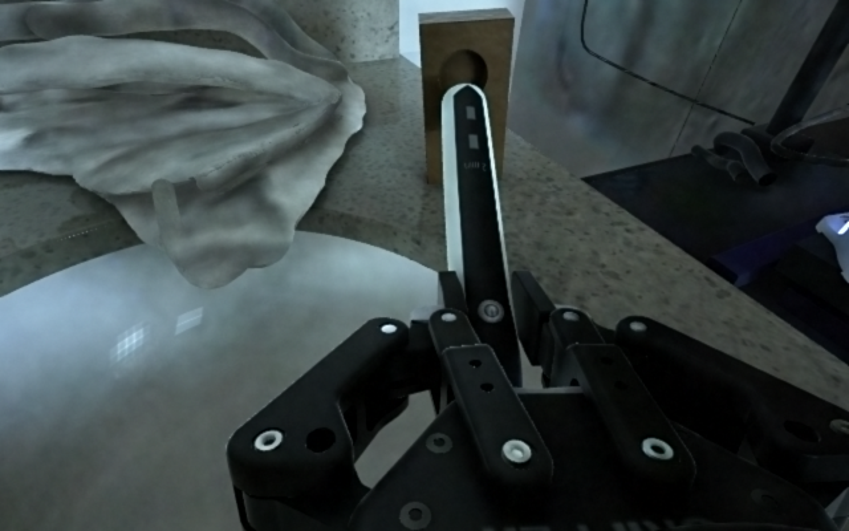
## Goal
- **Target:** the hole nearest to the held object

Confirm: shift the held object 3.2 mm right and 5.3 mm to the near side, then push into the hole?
Not yet. Swing the held object's back end 6 degrees right and 20 degrees to the near side, pivoting on its leading end. Then make that move, and slide it straight in.
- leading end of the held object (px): [463, 100]
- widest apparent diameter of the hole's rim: 54 px
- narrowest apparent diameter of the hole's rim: 49 px
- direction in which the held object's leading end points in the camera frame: [-0.03, -0.89, 0.46]
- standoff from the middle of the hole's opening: 19.2 mm
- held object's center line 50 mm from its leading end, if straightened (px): [474, 143]
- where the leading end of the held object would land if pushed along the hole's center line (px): [460, 87]
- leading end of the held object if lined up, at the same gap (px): [466, 89]
